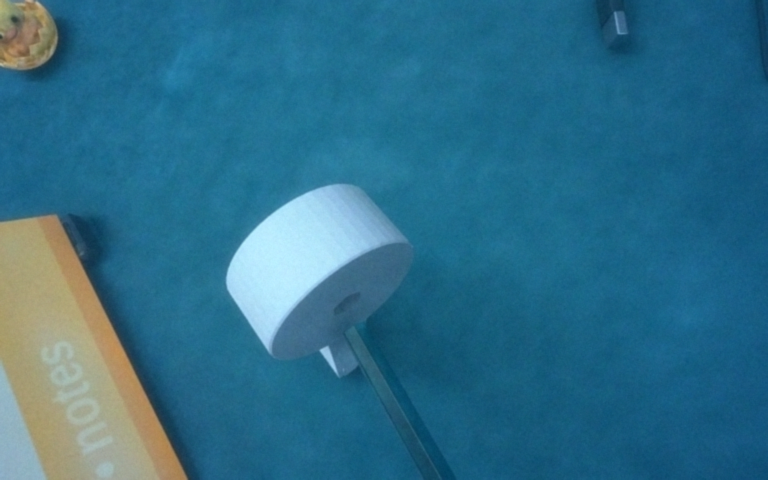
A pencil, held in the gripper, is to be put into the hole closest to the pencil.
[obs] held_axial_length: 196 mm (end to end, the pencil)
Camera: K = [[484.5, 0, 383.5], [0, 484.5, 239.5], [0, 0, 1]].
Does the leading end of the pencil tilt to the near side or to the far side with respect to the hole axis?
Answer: Far side
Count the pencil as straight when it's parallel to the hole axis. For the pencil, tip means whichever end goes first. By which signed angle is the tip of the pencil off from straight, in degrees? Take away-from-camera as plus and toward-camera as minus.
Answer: +3°
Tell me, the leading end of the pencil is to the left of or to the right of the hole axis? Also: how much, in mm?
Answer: 3.1 mm left
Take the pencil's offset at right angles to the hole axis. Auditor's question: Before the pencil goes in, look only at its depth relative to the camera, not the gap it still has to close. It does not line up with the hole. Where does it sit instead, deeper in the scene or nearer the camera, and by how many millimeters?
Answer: Deeper in the scene, 7.6 mm
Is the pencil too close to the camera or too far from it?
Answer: Too far
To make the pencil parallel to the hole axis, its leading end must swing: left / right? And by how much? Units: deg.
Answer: 7 degrees left
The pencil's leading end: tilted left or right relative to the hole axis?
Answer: Right
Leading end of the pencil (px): [353, 329]
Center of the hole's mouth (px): [347, 303]
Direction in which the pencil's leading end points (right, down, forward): [-0.50, -0.75, 0.44]
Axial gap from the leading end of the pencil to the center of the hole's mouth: 5.2 mm
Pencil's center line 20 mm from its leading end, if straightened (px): [393, 381]
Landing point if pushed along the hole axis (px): [343, 316]
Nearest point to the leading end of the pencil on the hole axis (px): [357, 316]
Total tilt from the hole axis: 8 degrees
